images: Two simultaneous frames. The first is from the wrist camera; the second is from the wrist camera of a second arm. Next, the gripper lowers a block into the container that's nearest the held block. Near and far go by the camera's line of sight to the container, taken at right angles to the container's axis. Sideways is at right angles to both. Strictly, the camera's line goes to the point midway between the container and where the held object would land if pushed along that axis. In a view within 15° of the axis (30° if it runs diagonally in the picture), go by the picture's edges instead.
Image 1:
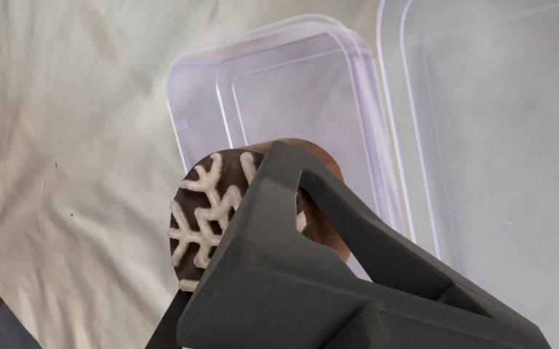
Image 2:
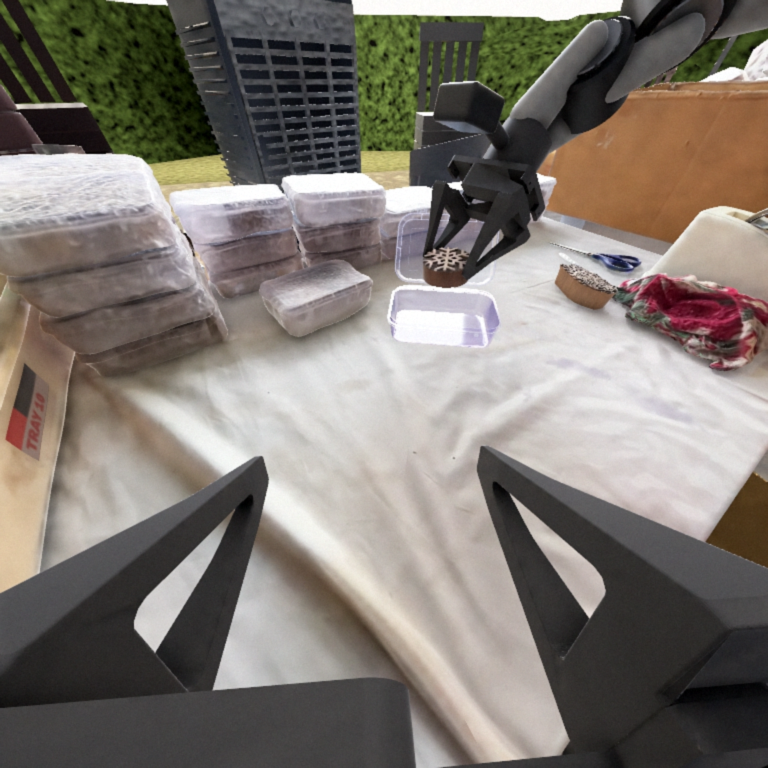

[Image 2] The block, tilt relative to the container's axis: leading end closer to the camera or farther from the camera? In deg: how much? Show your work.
If it were straight, the block would be seen about 64° from end-on
It's seen about 61° from end-on
Its rear end leans 64 - 61 = 3° closer to the camera, so its leading end points farther from the camera
=> Farther, 3°
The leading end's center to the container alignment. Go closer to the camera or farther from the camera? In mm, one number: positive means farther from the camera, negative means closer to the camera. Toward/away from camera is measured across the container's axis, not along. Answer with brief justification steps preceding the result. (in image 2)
Image 2: leading end at (445, 276), container at (443, 305)
Image 1: leading end at (283, 221), container at (274, 203)
Let g be the gap along the axis, d the offset away from image 2's camera, and s the offset to the right in image 2
s ≈ -4.3 mm
In image 2 it looks 34.1 mm out along the axis: 0.85 g + 0.52 d = 34.1
In image 1 it looks 0.8 mm out along the axis: 0.61 g - 0.68 d + 0.4 s = 0.8
Solving: g = 27.4 mm, d = 20.8 mm
=> -20.8
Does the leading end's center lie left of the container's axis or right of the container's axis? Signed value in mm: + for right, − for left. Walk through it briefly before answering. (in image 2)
Leading end at (445, 276), container at (443, 305)
Gap along the axis ≈ 27.4 mm
Pushed straight in, it lands at (441, 296)
Its miss has a component of 3.4 px left
Scale that way ≈ 0.78 px/mm
Offset = 3.4 / 0.78 = 4.4 mm
=> -4.4
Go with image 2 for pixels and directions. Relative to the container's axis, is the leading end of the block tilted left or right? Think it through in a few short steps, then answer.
Leading end at (445, 276)
20 mm back along its center line: (445, 261)
If it were straight, that would be at (448, 260)
The difference has a component of 2.3 px left
At about 0.85 px/mm, that's 2.3 / 0.85 = 2.7 mm
Its rear end leans asin(2.7 / 20) = 8° that way, so its leading end points right
=> Right
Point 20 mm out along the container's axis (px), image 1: (247, 220)
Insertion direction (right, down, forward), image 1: [0.50, -0.28, 0.82]
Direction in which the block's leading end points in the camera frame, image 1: [0.57, -0.15, 0.81]
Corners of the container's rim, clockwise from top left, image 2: (395, 285), (491, 291), (501, 329), (389, 321)
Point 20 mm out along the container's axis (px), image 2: (446, 290)
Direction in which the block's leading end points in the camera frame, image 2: [0.14, 0.64, 0.76]
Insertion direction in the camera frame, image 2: [0.00, 0.67, 0.75]
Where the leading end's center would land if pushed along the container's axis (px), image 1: (318, 195)
